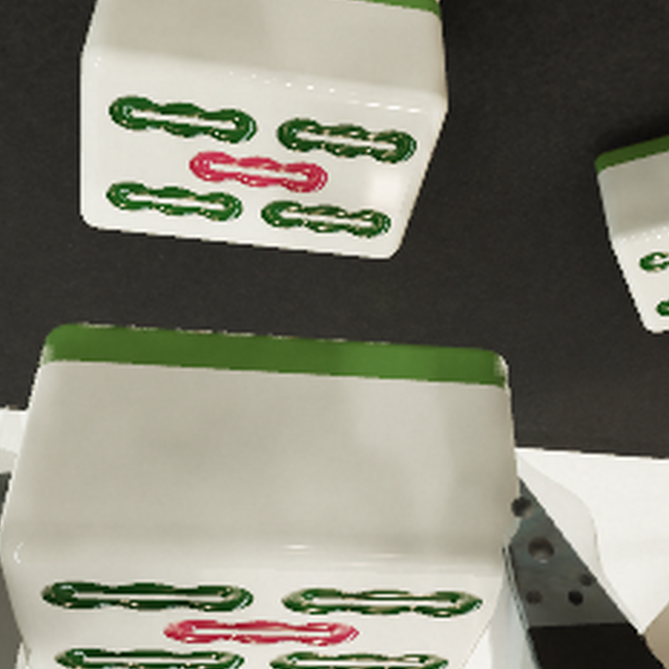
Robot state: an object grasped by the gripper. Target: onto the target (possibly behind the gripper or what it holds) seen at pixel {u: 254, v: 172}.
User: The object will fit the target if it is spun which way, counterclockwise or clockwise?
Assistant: clockwise
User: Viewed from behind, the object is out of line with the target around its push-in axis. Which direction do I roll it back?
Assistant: Clockwise
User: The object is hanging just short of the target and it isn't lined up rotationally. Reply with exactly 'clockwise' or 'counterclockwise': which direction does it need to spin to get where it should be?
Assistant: clockwise
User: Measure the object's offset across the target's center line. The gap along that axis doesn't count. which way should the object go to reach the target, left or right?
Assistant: left
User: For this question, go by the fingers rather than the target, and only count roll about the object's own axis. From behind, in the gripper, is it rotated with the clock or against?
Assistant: with
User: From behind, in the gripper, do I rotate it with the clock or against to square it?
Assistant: against
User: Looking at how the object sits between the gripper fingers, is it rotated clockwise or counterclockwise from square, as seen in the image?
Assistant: Clockwise
